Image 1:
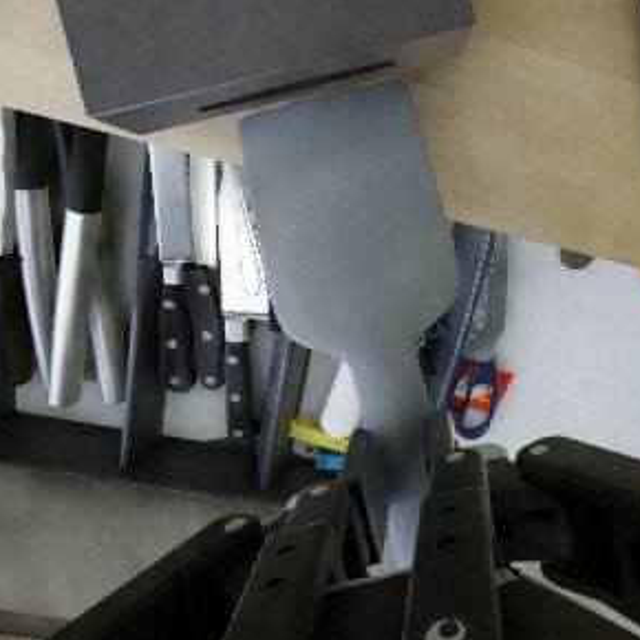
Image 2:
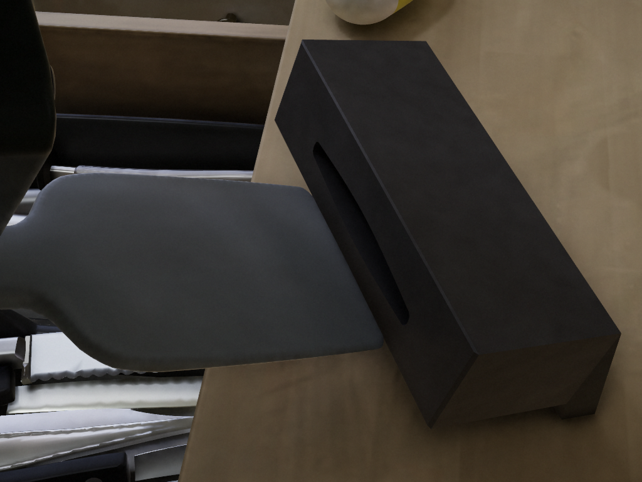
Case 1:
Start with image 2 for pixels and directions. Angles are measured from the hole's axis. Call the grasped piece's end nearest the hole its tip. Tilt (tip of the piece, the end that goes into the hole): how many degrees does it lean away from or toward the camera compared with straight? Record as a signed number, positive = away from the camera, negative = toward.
4.6°
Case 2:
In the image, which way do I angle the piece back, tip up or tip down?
Tip up
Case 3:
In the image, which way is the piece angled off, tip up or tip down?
Tip down
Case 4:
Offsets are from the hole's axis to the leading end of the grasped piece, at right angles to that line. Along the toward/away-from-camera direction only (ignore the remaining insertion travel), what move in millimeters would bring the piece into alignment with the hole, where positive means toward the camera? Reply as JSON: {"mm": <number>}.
{"mm": 2.7}
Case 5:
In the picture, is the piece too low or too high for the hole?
It's too low in the picture.
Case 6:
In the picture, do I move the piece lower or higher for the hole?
Move it higher in the picture.
